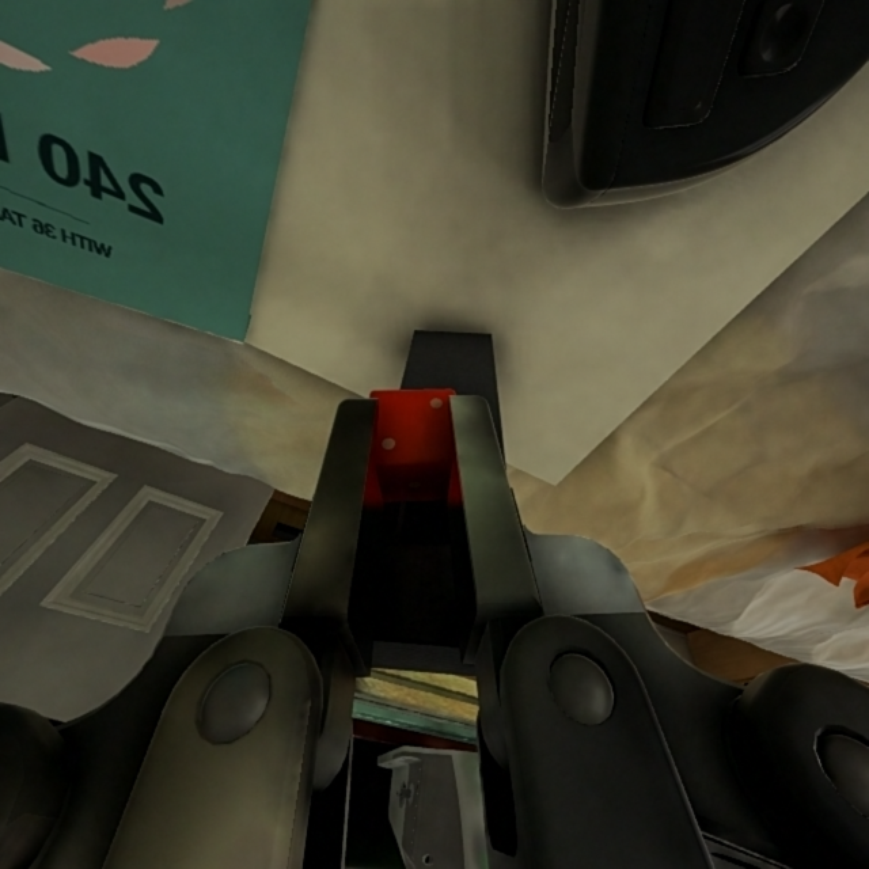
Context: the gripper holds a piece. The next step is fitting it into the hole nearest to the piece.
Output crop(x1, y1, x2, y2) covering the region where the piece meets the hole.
crop(290, 350, 510, 570)
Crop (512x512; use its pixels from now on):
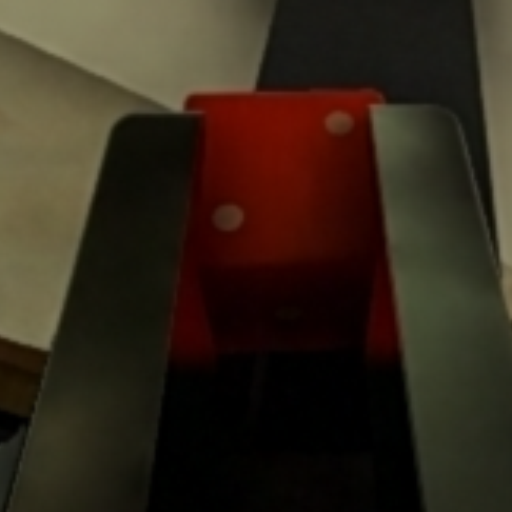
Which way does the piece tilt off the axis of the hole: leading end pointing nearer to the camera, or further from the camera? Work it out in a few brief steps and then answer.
If it were straight, the piece would be seen about 43° from end-on
It's seen about 29° from end-on
Its tail end leans 43 - 29 = 14° nearer to the camera, so its leading end points further from the camera
Answer: Further
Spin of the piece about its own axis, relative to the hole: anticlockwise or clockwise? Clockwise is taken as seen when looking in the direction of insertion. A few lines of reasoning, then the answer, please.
Across its leading end, its midline runs from [199, 274] to [376, 269]
Matched to the hole, that would run from [200, 264] to [376, 279]
So it's rolled about 7° anticlockwise
Answer: Anticlockwise
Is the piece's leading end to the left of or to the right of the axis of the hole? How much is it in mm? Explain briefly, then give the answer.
Leading end at [288, 271], hole at [349, 366]
Gap along the axis ≈ 9.8 mm
Pushed straight in, it lands at [290, 340]
Its miss has a component of 59.8 px to the left
Scale that way ≈ 10.33 px/mm
Offset = 59.8 / 10.33 = 5.8 mm
Answer: 5.8 mm left
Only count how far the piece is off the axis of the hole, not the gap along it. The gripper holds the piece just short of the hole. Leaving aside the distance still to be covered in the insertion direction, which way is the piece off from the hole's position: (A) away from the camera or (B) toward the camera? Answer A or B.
A
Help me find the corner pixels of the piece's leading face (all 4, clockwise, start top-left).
[202, 199], [370, 196], [383, 351], [195, 357]
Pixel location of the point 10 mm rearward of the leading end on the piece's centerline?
[287, 212]
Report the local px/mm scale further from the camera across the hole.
8.6
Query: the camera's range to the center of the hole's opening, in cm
8.2 cm
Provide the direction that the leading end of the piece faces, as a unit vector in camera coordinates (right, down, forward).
[-0.03, 0.55, 0.83]
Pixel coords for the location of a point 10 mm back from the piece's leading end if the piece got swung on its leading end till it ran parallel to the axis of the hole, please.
[286, 188]
